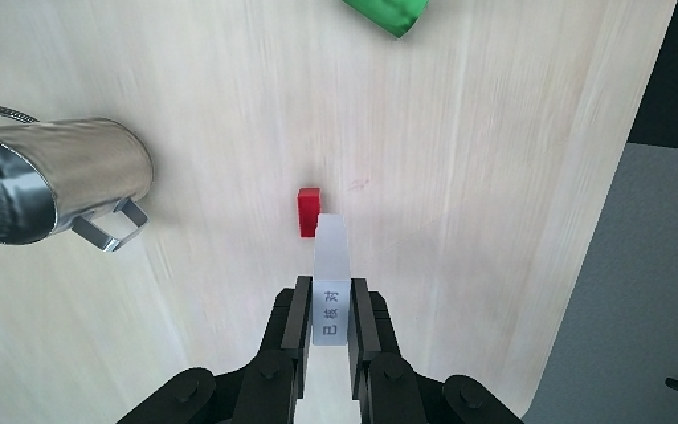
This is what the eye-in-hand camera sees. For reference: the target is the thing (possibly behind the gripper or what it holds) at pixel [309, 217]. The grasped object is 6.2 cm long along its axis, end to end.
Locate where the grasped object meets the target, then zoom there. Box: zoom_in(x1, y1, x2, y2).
zoom_in(200, 150, 410, 360)
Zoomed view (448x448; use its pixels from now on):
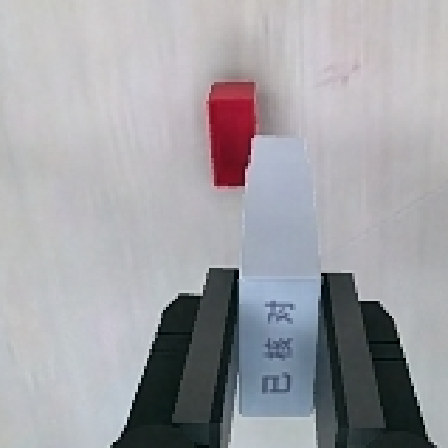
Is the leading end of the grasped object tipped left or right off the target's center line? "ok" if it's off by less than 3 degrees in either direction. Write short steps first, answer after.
Leading end at (277, 191)
50 mm back along its center line: (277, 308)
If it were straight, that would be at (280, 307)
The difference has a component of 2.5 px left
At about 4.84 px/mm, that's 2.5 / 4.84 = 0.5 mm
Its tail end leans asin(0.5 / 50) = 1° that way, so its leading end points right
Answer: ok
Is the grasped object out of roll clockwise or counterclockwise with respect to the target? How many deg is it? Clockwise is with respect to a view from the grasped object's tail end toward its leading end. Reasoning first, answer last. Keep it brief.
Across its leading end, its midline runs from (251, 190) to (303, 191)
Matched to the target, that would run from (251, 192) to (303, 190)
So it's rolled about 3° clockwise
Answer: clockwise, 3 degrees
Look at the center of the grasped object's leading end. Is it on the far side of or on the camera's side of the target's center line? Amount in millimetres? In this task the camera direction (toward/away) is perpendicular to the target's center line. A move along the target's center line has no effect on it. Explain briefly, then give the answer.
Leading end at (277, 191), target at (233, 144)
Gap along the axis ≈ 53.0 mm
Pushed straight in, it lands at (276, 124)
Its miss has a component of 23.2 px towards the camera
Scale that way ≈ 2.42 px/mm
Offset = 23.2 / 2.42 = 9.6 mm
Answer: camera's side, 9.6 mm
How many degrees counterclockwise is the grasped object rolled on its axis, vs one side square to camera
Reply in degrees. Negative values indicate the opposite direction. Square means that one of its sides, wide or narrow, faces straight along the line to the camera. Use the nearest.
-2
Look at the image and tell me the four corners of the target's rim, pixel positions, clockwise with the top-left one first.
(209, 101), (251, 100), (256, 184), (216, 185)
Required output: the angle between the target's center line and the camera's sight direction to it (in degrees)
24 degrees
